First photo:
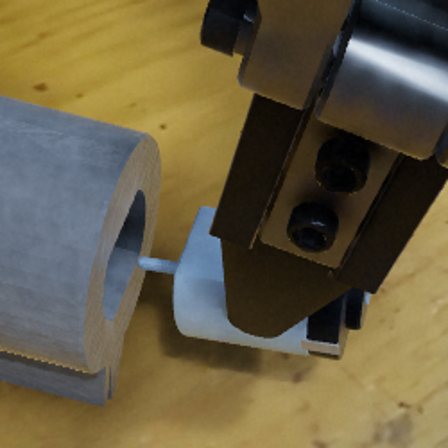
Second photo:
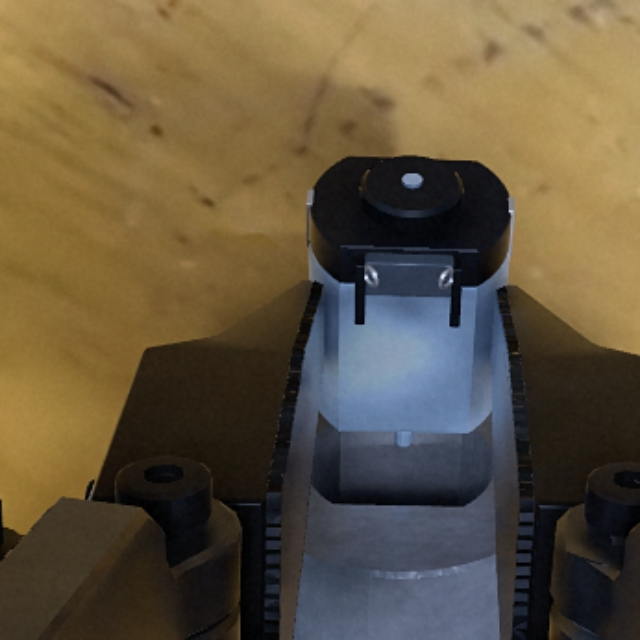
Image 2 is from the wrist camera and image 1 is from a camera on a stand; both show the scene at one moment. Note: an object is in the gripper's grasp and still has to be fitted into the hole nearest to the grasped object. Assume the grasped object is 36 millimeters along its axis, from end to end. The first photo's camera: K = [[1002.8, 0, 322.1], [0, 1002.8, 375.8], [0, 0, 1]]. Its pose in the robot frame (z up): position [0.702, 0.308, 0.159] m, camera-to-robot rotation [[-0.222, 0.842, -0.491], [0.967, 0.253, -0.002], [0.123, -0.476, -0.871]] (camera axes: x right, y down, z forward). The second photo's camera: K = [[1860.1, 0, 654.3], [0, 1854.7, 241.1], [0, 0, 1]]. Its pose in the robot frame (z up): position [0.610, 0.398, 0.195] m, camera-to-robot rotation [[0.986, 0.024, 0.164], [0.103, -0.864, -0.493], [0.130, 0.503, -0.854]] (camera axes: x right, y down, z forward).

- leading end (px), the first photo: (139,262)
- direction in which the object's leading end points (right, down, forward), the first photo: [-0.98, -0.17, 0.13]
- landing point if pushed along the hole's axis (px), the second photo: (403,459)
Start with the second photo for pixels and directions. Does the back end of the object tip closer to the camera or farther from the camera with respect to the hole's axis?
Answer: closer
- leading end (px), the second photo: (403,442)
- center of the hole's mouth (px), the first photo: (125,256)
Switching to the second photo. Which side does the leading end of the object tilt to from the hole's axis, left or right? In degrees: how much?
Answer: 0°
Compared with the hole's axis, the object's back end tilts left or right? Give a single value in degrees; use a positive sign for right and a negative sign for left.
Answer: 0
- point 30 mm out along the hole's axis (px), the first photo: (312,304)
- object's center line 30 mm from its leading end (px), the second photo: (410,228)
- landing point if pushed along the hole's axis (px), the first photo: (124,258)
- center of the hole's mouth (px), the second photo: (400,461)
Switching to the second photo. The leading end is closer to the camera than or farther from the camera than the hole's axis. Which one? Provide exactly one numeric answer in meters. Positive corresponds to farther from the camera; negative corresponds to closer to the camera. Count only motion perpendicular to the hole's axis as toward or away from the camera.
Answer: 0.000
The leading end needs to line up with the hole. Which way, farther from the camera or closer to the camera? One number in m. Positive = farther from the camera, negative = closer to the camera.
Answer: 0.000
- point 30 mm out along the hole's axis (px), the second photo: (410,225)
